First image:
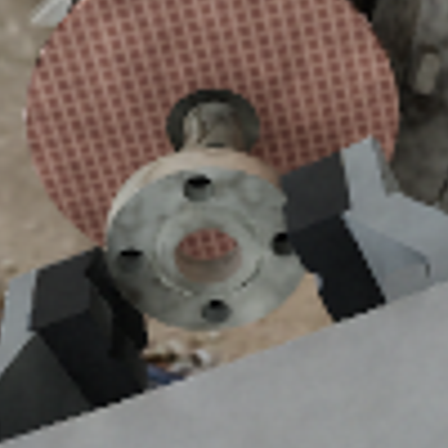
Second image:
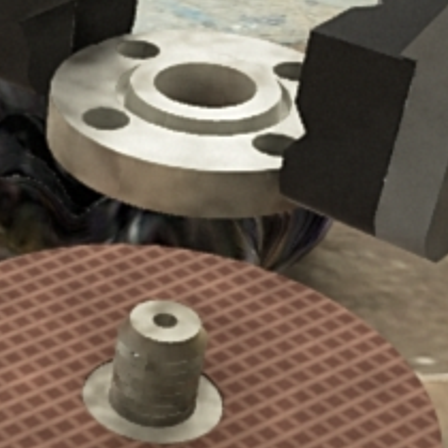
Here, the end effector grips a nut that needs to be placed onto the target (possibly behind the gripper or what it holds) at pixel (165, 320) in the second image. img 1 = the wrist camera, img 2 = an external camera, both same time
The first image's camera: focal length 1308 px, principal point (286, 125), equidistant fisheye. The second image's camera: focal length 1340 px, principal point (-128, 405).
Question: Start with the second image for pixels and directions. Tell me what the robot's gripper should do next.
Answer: Move the nut 2.6 mm toward the viewer. Then guide it straight on.

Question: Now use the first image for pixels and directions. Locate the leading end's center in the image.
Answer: (207, 232)

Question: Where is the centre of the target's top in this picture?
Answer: (215, 164)

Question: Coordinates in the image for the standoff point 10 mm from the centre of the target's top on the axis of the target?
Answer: (218, 199)

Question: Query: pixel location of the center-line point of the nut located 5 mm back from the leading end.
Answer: (208, 253)

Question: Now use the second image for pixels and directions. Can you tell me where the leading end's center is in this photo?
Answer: (196, 139)

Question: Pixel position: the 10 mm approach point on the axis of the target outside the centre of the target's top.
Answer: (178, 243)

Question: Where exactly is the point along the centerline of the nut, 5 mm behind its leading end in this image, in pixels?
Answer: (203, 94)

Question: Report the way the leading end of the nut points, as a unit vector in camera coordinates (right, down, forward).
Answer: [0.01, 0.77, 0.64]

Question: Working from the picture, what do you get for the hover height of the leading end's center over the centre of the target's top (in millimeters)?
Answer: 20.7 mm

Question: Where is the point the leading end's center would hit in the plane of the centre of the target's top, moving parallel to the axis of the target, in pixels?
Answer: (168, 307)

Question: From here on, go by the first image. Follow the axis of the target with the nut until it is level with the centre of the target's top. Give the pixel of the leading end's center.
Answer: (202, 156)
